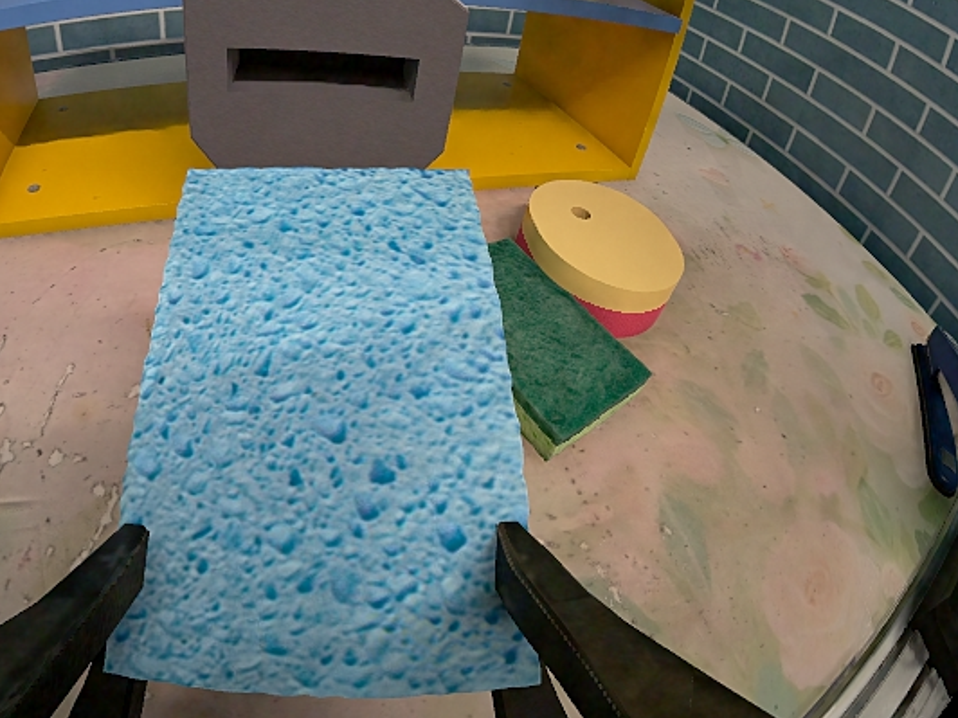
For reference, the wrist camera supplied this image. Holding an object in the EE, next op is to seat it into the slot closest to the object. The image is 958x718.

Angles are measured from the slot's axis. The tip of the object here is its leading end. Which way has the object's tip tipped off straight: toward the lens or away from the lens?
Toward the lens, by 13°.
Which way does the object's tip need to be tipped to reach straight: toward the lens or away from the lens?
Away from the lens, by 13°.
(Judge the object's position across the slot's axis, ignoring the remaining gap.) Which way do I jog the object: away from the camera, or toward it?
away
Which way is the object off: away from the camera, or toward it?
toward
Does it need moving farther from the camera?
Yes.
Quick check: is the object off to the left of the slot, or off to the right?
It's off to the right.
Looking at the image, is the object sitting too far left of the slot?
No
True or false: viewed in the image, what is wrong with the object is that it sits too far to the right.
True
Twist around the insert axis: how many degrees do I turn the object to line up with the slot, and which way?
4°, clockwise
